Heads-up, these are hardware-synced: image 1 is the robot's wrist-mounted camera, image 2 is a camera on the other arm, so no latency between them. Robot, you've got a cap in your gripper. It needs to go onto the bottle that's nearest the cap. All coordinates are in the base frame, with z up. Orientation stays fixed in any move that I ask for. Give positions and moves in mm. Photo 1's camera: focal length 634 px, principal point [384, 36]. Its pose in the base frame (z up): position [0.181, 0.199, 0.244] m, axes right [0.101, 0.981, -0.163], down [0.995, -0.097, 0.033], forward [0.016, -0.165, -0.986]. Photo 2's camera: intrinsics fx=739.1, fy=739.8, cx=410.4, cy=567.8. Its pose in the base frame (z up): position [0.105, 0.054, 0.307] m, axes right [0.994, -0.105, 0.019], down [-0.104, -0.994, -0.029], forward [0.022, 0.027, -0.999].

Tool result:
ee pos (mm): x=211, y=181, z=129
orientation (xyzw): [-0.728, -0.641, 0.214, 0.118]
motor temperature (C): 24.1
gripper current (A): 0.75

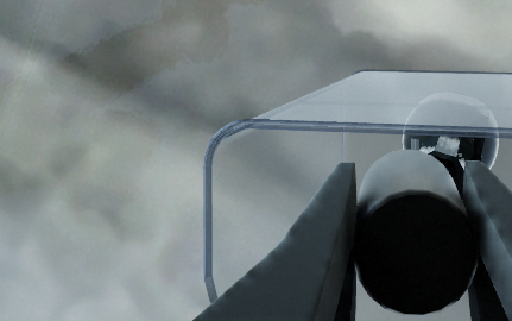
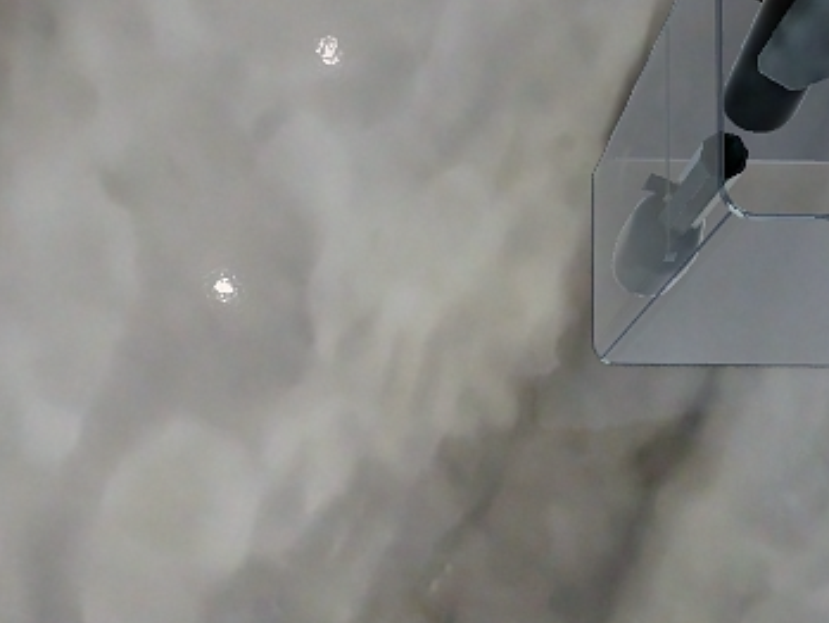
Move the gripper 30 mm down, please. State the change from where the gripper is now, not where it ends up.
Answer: x=0, y=0, z=-30
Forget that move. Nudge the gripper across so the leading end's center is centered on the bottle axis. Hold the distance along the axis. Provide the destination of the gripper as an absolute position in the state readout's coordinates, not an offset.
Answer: x=216, y=184, z=129
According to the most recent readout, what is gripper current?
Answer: 0.75 A
